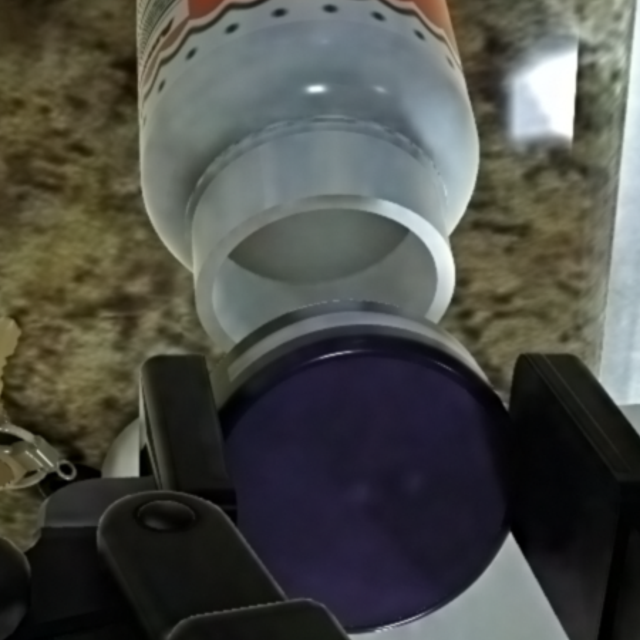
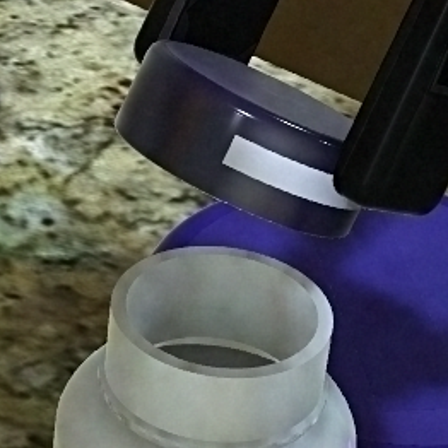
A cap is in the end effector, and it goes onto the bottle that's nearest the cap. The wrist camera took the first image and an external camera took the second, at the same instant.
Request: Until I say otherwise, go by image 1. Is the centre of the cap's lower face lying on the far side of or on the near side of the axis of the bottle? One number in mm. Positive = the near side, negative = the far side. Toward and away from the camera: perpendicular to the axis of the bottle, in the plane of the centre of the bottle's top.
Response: -1.9
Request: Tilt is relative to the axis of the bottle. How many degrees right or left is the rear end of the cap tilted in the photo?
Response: 5° right.
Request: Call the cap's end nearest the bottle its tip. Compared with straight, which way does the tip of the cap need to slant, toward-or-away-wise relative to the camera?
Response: Toward the camera
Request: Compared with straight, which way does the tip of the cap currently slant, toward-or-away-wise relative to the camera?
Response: Away from the camera
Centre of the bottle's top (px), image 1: [324, 292]
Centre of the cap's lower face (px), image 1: [341, 446]
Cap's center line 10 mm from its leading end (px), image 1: [353, 480]
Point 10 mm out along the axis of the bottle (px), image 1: [331, 346]
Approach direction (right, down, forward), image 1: [-0.03, -0.78, 0.63]
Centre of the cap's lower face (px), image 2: [230, 179]
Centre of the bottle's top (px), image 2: [222, 309]
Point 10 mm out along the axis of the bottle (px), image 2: [229, 257]
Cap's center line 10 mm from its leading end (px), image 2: [258, 121]
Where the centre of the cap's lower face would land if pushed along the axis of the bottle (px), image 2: [213, 313]
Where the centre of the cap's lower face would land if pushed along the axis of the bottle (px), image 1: [322, 302]
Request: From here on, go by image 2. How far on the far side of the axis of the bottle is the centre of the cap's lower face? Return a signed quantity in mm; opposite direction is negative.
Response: -1.5
